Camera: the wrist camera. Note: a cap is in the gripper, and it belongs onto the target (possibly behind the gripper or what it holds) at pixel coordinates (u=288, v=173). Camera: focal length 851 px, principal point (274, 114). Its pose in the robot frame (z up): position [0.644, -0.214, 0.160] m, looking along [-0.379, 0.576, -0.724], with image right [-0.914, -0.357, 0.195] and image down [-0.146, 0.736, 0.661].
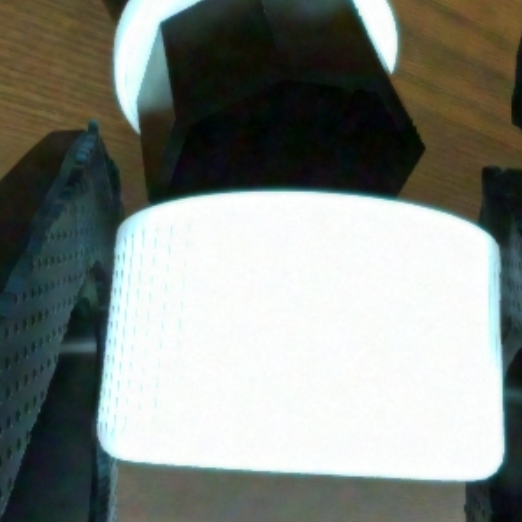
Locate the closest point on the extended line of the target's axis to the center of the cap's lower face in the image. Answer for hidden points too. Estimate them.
(310, 249)
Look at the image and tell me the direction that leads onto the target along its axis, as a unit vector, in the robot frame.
[0.00, 0.00, -1.00]
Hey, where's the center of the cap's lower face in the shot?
(306, 249)
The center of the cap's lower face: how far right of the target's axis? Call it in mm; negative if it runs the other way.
0
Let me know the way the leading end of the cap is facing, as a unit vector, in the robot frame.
[-0.07, -0.46, -0.88]
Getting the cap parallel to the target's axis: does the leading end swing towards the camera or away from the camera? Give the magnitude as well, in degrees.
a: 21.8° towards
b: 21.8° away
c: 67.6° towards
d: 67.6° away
b
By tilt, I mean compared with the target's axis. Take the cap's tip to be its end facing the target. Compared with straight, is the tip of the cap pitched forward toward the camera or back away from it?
The tip is pitched forward toward the camera.
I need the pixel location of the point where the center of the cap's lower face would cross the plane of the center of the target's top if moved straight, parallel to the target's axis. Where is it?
(284, 174)
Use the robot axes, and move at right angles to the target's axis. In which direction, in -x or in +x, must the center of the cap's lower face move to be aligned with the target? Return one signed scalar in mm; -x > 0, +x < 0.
0
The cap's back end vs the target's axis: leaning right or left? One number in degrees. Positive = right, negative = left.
-17.9
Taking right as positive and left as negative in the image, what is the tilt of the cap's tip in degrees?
17.9°
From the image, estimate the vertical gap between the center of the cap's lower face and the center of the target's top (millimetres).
9 mm
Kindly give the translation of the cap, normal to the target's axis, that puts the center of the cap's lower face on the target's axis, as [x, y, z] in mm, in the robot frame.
[-0.3, -0.1, 0.0]
